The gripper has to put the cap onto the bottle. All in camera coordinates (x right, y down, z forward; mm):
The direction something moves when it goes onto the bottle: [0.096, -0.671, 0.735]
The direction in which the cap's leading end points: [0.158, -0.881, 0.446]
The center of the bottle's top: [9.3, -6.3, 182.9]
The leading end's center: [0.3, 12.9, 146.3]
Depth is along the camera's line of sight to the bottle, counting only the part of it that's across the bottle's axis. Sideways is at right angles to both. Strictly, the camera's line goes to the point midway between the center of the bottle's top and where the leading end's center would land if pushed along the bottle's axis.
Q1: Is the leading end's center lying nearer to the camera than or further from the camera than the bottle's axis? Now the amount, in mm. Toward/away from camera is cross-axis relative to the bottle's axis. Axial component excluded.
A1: 10.2 mm nearer
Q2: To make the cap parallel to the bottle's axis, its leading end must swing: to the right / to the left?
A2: left
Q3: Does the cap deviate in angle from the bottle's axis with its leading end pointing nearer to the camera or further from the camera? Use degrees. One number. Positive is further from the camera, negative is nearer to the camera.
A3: -21
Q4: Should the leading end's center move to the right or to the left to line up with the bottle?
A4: right
